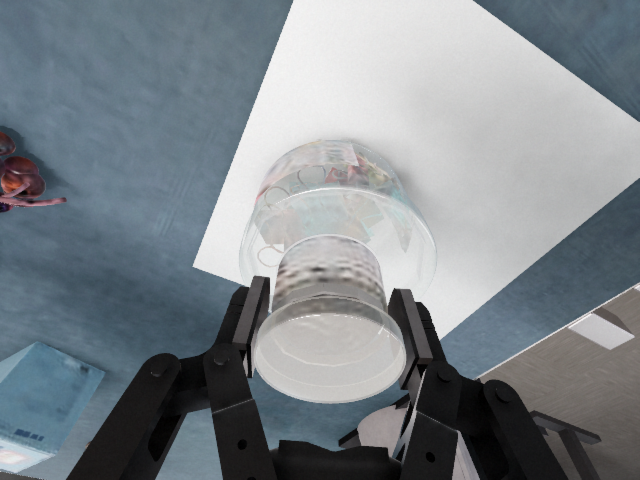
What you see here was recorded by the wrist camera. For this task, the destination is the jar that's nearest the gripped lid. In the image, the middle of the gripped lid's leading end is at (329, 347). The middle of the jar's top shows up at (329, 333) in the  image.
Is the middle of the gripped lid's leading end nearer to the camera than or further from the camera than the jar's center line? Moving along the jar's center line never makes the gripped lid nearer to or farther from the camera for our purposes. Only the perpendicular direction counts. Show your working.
Leading end at (329, 347), jar at (329, 333)
Gap along the axis ≈ 10.2 mm
Pushed straight on, it lands at (329, 326)
Its miss has a component of 6.3 px nearer to the camera
Scale that way ≈ 1.46 px/mm
Offset = 6.3 / 1.46 = 4.3 mm
So: Nearer
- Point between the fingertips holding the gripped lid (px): (330, 298)
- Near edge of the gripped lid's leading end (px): (329, 296)
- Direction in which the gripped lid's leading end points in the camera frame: [0.02, -0.59, 0.81]
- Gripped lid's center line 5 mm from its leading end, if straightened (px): (329, 358)
